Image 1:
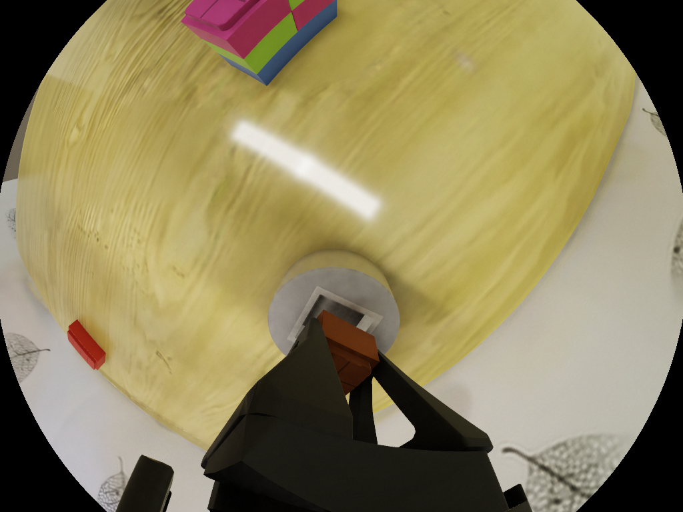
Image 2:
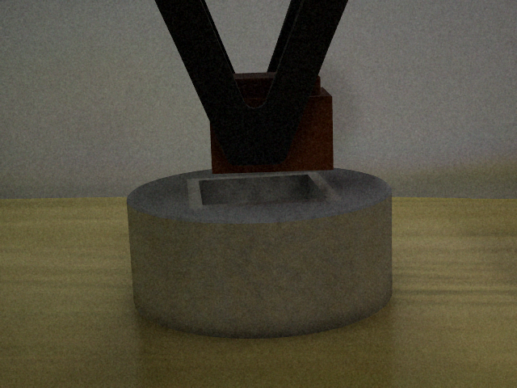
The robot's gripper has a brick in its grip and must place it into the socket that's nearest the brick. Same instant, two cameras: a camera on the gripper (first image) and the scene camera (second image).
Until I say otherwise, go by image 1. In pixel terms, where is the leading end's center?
(332, 343)
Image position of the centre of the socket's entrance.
(333, 329)
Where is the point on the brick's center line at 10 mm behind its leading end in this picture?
(332, 356)
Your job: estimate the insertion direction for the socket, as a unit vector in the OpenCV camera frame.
[-0.01, -0.33, 0.94]
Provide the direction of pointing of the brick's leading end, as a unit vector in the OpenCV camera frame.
[-0.03, -0.34, 0.94]
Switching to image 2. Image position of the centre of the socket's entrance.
(259, 188)
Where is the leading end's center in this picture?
(271, 162)
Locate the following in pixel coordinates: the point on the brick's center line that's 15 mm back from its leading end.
(270, 108)
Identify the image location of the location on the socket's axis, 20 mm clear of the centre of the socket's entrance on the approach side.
(256, 117)
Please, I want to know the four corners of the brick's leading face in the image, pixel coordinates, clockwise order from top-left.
(217, 155), (324, 151), (333, 169), (211, 174)
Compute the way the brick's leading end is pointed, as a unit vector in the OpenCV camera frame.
[0.03, 0.98, 0.20]
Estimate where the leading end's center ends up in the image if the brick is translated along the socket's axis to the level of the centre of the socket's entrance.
(272, 186)
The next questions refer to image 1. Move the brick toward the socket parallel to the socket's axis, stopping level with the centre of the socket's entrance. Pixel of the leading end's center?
(333, 335)
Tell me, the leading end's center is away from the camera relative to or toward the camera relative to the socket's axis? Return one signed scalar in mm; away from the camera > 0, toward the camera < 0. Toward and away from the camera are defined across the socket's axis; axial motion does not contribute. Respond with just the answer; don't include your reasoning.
4.4
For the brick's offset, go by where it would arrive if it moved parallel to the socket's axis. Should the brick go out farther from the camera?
No
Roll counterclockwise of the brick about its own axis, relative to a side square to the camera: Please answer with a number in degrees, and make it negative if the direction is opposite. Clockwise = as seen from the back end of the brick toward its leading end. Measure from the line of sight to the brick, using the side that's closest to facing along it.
-33
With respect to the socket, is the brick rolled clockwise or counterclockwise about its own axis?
clockwise
